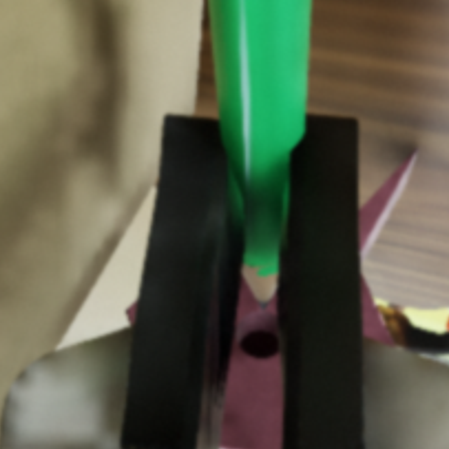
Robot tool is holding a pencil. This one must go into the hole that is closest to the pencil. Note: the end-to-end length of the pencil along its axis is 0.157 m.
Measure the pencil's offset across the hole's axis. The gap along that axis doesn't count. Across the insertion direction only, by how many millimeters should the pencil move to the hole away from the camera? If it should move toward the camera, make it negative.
-2 mm
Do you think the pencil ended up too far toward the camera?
No
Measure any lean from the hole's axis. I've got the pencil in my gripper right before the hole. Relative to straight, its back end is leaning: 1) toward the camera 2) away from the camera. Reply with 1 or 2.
2
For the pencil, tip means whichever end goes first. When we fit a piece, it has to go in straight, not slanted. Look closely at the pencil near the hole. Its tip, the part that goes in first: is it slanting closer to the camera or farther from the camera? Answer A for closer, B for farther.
A
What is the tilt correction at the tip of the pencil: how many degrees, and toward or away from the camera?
5° away from the camera
